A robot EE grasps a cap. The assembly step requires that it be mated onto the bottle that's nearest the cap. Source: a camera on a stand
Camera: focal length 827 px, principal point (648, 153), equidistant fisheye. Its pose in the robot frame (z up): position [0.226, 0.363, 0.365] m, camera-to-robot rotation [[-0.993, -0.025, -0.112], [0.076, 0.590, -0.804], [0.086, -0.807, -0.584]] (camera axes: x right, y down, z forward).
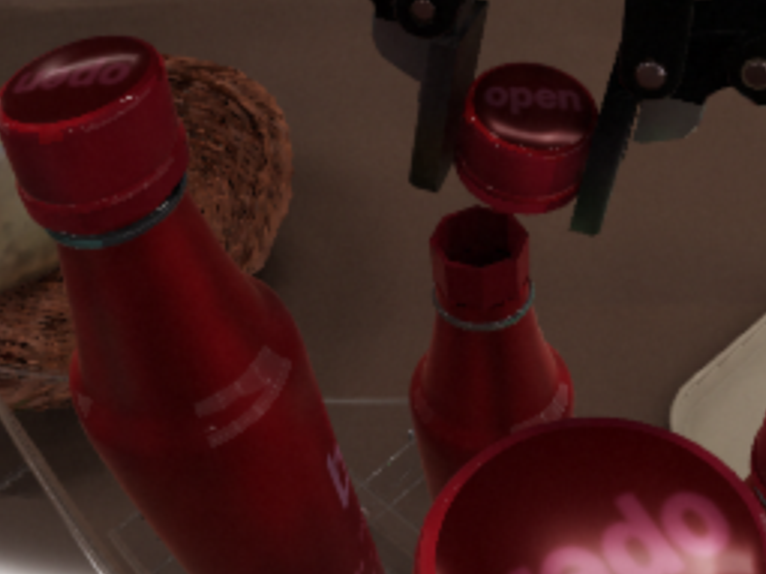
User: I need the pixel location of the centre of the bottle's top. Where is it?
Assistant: (478, 237)
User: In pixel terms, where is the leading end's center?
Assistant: (521, 161)
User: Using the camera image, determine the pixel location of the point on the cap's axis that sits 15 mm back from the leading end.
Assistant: (531, 112)
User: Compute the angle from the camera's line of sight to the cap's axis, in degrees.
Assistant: 43°
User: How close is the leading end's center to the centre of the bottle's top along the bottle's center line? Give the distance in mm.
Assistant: 26.5 mm
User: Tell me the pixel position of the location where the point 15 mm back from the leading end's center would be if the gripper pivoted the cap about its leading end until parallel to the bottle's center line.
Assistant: (521, 102)
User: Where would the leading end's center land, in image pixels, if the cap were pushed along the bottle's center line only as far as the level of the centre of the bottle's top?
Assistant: (522, 251)
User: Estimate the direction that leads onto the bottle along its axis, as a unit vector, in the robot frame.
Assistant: [0.00, 0.00, -1.00]
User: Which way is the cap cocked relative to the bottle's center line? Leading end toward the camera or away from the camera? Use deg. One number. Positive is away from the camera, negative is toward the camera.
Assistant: +11
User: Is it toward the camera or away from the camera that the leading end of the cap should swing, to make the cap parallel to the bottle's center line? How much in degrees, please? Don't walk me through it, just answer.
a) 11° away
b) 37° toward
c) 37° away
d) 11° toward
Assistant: d
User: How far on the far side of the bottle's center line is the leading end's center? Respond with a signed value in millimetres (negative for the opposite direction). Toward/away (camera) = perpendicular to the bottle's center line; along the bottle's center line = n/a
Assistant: -5.7
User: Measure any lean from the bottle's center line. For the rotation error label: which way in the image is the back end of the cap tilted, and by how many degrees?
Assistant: Right, 8°
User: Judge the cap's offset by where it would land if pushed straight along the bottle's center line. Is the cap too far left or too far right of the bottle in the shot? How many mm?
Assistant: Right, 10.2 mm
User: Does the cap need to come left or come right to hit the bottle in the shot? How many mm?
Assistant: Left, 10.2 mm
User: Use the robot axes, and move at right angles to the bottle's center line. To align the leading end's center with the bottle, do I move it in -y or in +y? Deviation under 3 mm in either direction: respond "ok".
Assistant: -y
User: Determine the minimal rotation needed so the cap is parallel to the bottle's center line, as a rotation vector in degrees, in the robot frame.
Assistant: [11, 9, 0]
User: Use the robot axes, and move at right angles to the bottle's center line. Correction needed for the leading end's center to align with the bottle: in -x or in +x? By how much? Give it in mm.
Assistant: +x, 10.7 mm
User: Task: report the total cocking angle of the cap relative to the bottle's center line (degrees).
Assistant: 14°
